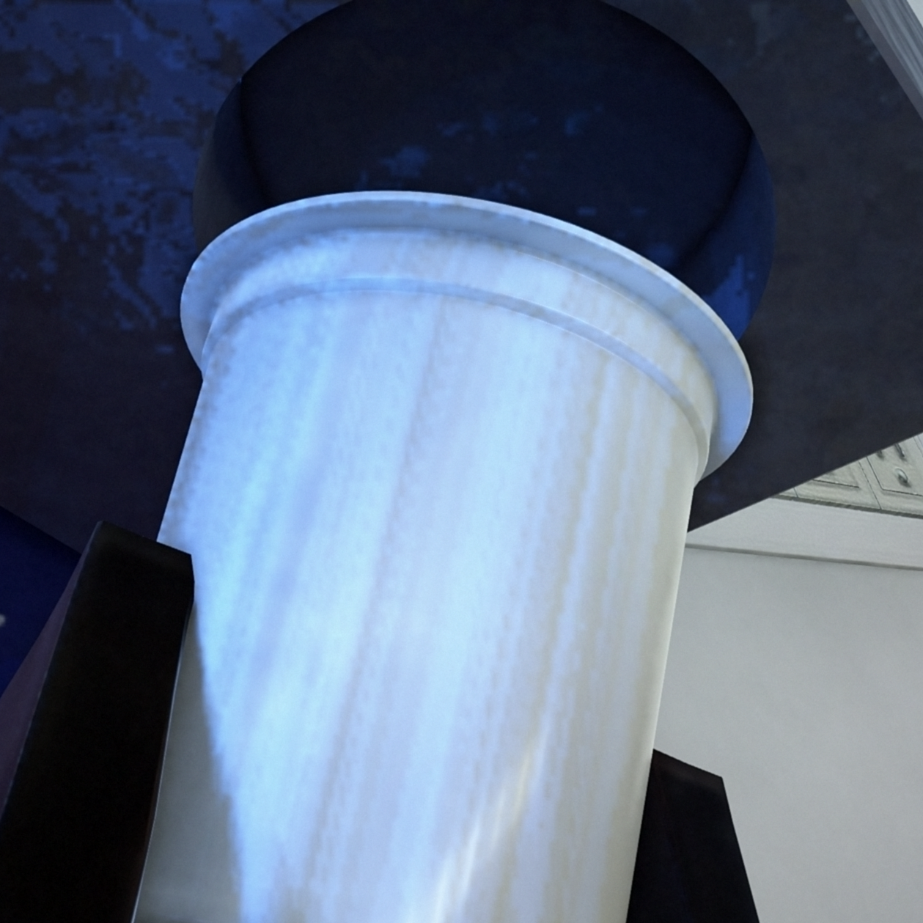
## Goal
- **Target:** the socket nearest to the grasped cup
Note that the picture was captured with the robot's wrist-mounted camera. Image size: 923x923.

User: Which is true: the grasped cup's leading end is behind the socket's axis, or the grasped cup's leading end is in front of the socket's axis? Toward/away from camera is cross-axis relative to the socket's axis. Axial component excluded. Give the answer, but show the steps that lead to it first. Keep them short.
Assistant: Leading end at (460, 381), socket at (478, 261)
Gap along the axis ≈ 9.2 mm
Pushed straight in, it lands at (468, 311)
Its miss has a component of 49.9 px away from the viewer
Scale that way ≈ 8.86 px/mm
Offset = 49.9 / 8.86 = 5.6 mm
Answer: behind
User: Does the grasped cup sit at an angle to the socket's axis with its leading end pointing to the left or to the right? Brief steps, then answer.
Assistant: Leading end at (460, 381)
30 mm back along its center line: (380, 728)
If it were straight, that would be at (423, 692)
The difference has a component of 40.0 px to the left
At about 14.25 px/mm, that's 40.0 / 14.25 = 2.8 mm
Its back end leans asin(2.8 / 30) = 5° that way, so its leading end points to the right
Answer: right
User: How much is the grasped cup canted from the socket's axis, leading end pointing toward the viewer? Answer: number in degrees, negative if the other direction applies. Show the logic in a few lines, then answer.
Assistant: If it were straight, the grasped cup would be seen about 44° from end-on
It's seen about 60° from end-on
Its back end leans 60 - 44 = 16° away from the viewer, so its leading end points toward the viewer
Answer: 16
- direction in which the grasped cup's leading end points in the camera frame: [0.20, -0.88, 0.43]
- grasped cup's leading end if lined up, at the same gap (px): (470, 332)
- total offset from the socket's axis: 5.6 mm
